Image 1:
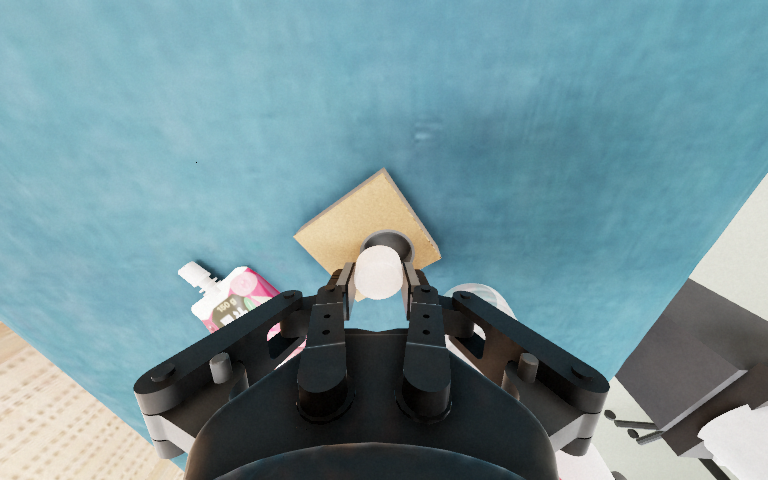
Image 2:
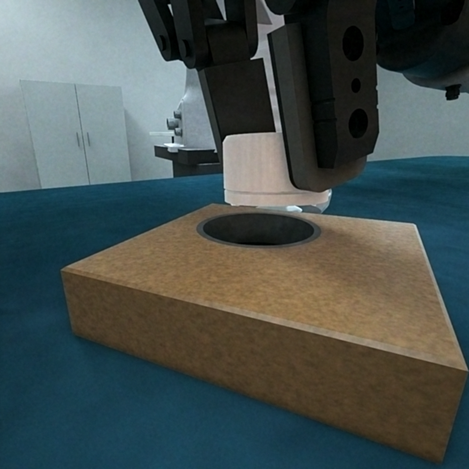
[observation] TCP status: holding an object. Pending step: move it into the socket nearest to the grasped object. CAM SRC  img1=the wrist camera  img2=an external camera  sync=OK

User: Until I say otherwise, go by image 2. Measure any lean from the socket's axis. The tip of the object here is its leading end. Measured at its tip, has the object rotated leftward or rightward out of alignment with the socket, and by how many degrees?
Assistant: Rightward, 1.9°
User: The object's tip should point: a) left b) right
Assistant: a
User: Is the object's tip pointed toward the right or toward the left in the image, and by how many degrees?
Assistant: Toward the right, 1.9°
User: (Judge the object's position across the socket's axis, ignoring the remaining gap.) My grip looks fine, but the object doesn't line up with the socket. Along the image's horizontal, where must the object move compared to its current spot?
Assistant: To the left of it.
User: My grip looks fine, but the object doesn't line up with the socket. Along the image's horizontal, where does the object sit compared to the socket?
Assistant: To the right of it.
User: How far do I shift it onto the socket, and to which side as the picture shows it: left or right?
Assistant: 6 mm to the left
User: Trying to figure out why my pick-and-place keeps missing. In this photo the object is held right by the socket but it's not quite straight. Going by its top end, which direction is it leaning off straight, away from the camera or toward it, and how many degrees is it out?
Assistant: Away from the camera, 3.1°
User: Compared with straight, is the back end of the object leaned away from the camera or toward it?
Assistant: Away from the camera
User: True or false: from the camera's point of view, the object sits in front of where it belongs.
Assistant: True
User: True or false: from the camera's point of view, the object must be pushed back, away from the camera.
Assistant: True
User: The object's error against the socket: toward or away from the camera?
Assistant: Toward
